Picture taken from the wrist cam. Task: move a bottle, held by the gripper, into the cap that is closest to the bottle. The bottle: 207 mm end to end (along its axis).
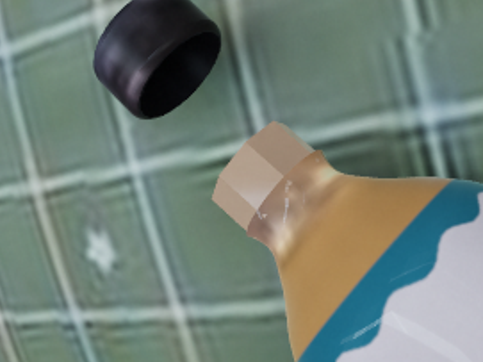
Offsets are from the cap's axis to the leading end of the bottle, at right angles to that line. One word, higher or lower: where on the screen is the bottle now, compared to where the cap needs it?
lower
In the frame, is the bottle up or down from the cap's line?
It's down from the line in the frame.
